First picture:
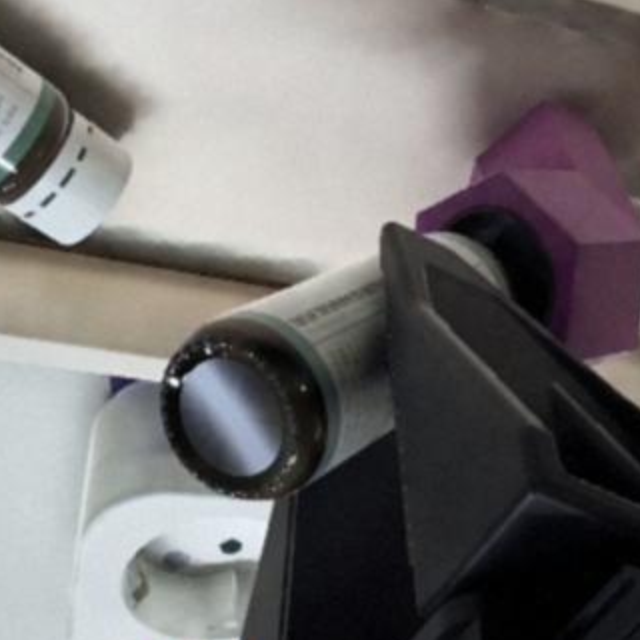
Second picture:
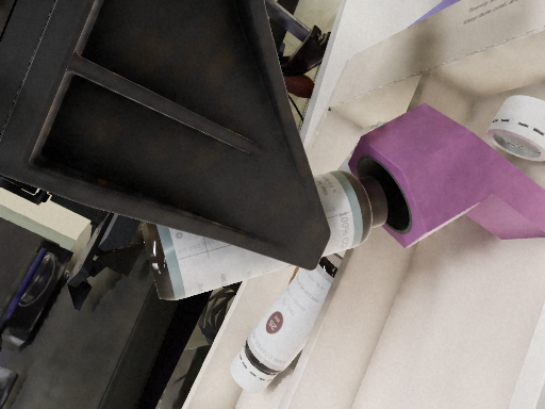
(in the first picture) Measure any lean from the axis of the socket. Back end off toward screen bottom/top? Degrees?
Toward screen bottom, 10°
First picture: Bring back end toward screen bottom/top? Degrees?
Toward screen top, 10°
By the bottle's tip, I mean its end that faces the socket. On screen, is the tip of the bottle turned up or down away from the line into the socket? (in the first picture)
up
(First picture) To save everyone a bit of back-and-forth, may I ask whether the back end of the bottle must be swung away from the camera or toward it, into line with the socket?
Away
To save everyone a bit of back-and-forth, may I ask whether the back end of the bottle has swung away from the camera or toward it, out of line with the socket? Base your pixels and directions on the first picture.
Toward
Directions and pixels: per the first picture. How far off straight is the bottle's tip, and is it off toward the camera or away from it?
10°, away from the camera
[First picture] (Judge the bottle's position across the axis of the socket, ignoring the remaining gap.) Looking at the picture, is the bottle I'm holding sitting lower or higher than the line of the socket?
lower
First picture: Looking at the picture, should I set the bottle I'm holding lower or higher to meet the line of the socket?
higher
